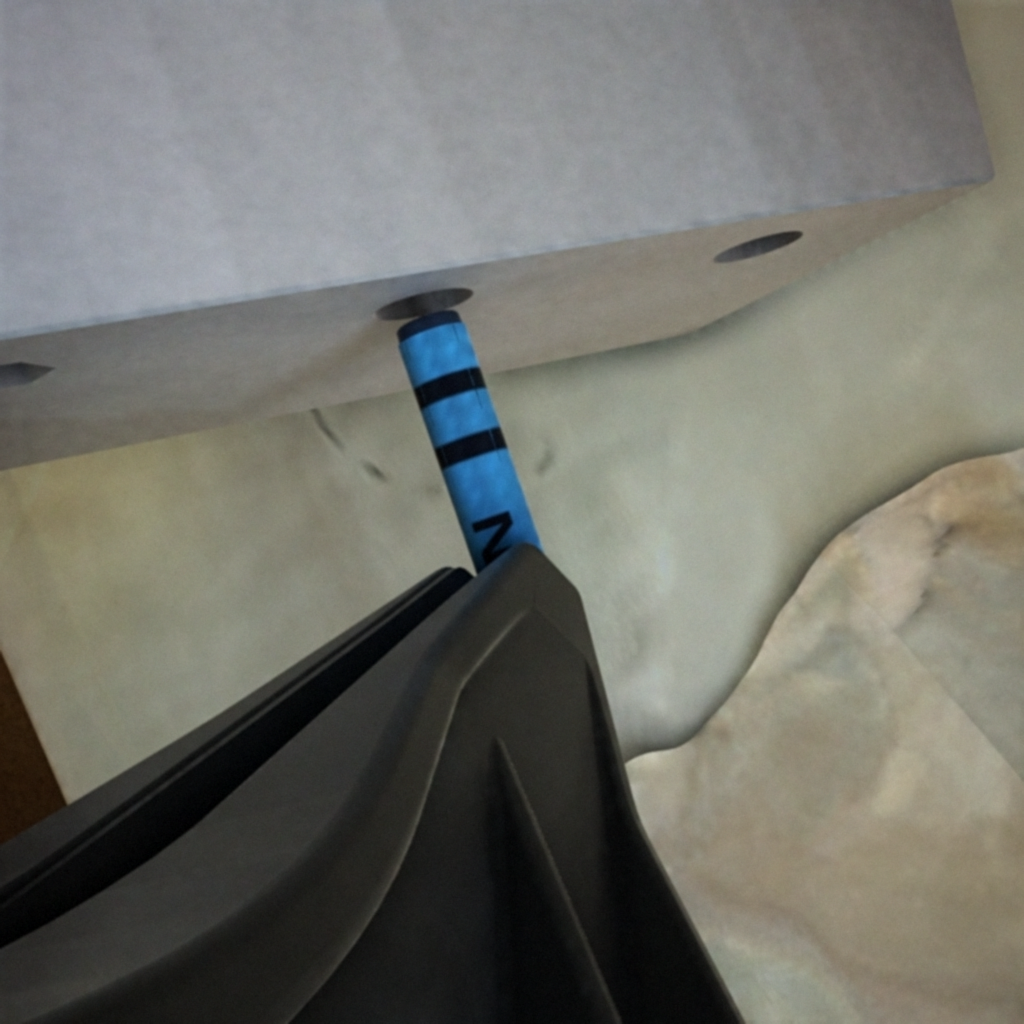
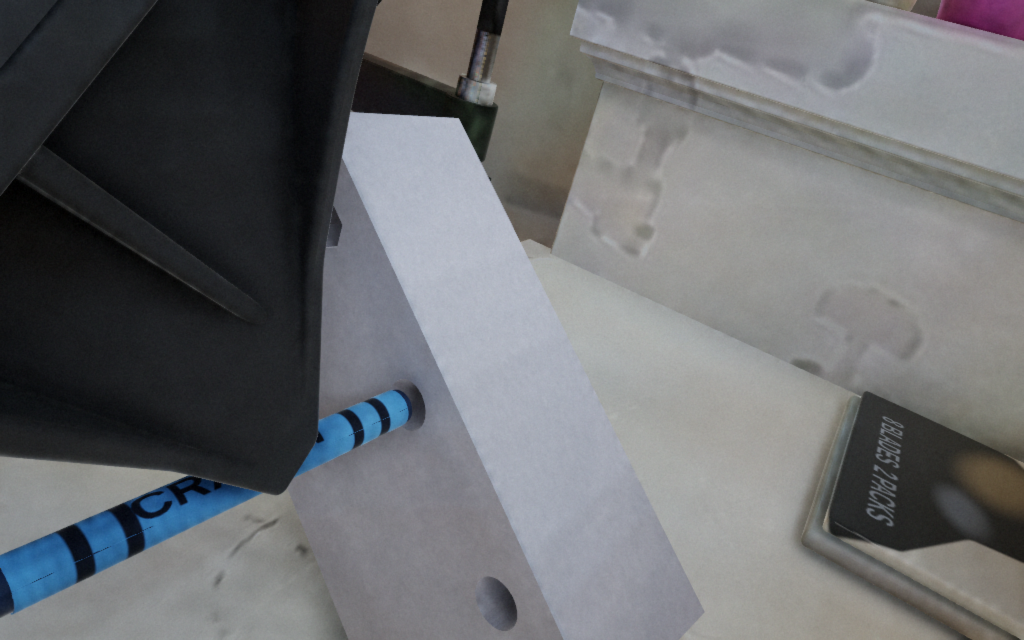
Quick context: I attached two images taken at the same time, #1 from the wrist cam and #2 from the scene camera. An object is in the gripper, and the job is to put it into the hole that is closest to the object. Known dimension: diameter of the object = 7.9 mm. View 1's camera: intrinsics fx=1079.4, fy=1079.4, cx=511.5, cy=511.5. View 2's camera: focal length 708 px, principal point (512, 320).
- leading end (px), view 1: (426, 320)
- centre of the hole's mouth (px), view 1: (423, 304)
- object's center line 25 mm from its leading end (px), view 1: (499, 532)
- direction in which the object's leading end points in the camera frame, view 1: [-0.33, -0.94, 0.01]
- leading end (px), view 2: (401, 405)
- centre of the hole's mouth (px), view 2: (407, 405)
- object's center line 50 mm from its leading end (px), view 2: (175, 507)
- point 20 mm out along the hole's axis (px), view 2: (328, 431)
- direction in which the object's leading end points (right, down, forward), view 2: [0.59, -0.23, 0.77]
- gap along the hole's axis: 2 mm
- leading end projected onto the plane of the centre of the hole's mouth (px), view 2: (407, 403)
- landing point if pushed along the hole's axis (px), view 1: (422, 304)
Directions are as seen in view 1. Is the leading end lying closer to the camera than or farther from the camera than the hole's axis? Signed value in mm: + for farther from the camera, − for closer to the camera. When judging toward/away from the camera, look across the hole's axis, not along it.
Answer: -1
